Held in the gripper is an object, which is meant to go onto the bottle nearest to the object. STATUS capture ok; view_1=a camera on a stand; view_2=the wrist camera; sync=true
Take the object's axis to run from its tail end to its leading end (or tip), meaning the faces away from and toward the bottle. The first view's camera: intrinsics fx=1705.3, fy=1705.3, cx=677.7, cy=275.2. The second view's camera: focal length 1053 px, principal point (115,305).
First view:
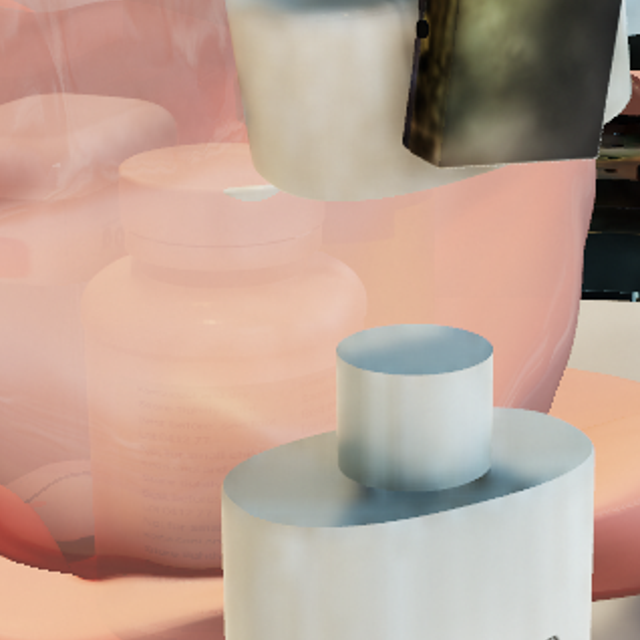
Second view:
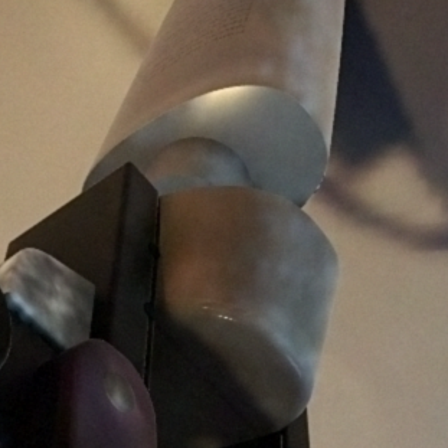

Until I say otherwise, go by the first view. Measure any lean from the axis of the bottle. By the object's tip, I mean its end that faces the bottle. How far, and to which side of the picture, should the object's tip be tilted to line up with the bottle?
6.6° to the left

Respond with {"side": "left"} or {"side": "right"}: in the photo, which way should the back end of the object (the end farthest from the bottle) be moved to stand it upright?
{"side": "right"}

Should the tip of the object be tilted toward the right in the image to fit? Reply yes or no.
no

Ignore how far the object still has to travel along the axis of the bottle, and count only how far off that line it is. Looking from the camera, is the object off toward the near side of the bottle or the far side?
Far side

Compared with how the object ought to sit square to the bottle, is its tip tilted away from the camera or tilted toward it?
Away from the camera

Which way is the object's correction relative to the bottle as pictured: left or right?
Left

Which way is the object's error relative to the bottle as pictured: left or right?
Right

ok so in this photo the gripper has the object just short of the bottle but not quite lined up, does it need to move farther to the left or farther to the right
farther to the left
